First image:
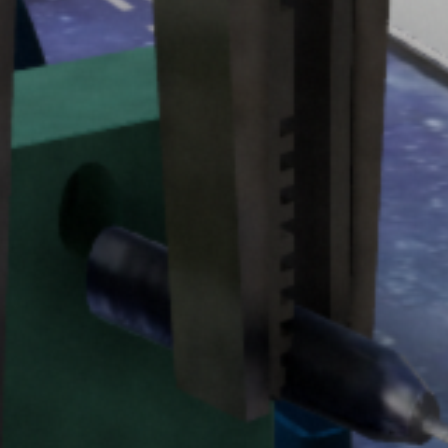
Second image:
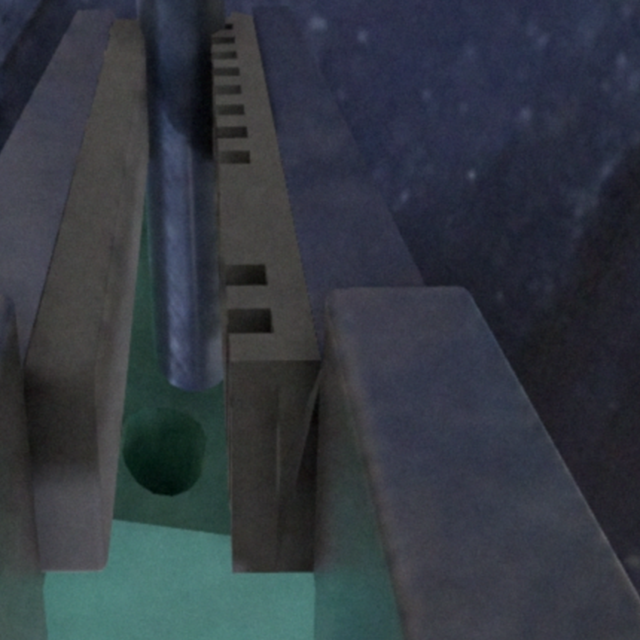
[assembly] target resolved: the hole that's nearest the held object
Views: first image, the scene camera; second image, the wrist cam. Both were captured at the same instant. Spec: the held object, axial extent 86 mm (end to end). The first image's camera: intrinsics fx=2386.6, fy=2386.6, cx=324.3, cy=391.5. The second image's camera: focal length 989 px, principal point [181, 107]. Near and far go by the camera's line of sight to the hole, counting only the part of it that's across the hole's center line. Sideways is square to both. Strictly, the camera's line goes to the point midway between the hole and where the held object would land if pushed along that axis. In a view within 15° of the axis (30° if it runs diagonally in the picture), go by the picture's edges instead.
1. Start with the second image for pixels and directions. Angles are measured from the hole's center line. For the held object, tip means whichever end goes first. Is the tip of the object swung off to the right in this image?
Yes.
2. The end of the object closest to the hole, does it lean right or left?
It leans right.
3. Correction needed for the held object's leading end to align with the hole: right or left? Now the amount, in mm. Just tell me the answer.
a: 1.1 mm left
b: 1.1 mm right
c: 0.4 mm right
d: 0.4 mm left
a
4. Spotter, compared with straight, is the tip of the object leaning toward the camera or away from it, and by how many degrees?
Away from the camera, 1.7°
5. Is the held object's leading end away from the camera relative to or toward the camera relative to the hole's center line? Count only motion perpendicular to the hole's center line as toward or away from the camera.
Away
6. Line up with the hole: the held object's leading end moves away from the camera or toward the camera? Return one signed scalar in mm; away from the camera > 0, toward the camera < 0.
-5.2
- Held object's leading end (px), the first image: [108, 271]
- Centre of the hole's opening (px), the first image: [90, 210]
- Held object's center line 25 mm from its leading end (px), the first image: [243, 331]
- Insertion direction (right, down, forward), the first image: [-0.54, -0.38, 0.75]
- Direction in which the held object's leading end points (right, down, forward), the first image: [-0.70, -0.32, 0.64]
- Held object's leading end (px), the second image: [194, 358]
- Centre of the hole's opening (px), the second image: [164, 449]
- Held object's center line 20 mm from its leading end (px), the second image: [189, 184]
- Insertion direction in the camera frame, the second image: [-0.17, 0.92, 0.36]
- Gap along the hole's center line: 7.8 mm
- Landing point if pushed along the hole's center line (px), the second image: [181, 418]
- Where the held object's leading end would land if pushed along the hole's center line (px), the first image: [79, 250]
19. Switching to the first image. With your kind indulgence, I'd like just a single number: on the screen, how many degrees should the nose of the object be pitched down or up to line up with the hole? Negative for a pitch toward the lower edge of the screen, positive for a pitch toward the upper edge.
+8.0°
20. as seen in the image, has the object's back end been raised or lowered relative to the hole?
it's been raised.
